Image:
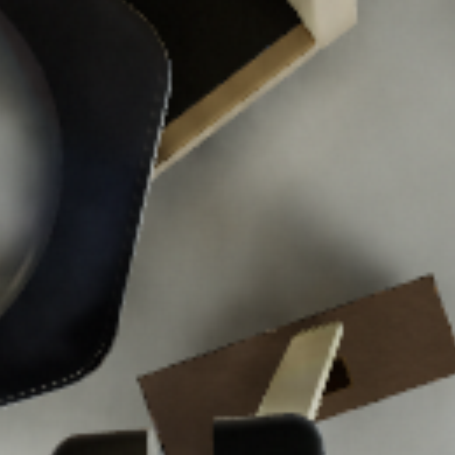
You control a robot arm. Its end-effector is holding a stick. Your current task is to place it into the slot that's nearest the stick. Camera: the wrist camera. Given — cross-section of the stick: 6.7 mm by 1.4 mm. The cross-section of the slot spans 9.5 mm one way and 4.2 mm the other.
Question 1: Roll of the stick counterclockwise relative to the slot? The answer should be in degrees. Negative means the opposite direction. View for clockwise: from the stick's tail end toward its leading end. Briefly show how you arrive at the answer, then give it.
Across its leading end, its midline runs from (296,338) to (341,324)
Matched to the slot, that would run from (296,338) to (341,323)
So it's rolled about 2° clockwise
Answer: -2
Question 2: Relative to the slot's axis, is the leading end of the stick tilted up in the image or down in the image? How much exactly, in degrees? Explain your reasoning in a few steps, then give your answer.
Leading end at (319,331)
50 mm back along its center line: (294,392)
If it were straight, that would be at (313,319)
The difference has a component of 72.9 px down in the image
At about 8.83 px/mm, that's 72.9 / 8.83 = 8.3 mm
Its tail end leans asin(8.3 / 50) = 10° that way, so its leading end points up in the image
Answer: up, 10°
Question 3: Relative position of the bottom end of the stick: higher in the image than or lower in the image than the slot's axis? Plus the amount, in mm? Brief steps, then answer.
Leading end at (319,331), slot at (314,382)
Gap along the axis ≈ 3.1 mm
Pushed straight in, it lands at (319,331)
Its miss has a component of 50.5 px up in the image
Scale that way ≈ 7.27 px/mm
Offset = 50.5 / 7.27 = 6.9 mm
Answer: higher, 6.9 mm
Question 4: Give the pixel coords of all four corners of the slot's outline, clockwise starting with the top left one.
(276,379), (342,356), (352,385), (287,408)
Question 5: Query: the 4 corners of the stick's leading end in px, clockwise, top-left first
(295,333), (340,319), (343,329), (298,342)
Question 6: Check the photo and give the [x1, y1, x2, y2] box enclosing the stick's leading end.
[295, 319, 343, 342]
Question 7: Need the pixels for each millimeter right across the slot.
7.3
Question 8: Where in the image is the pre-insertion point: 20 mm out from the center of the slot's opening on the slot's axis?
(312,381)
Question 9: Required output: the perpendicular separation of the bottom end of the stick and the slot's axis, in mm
7.0 mm
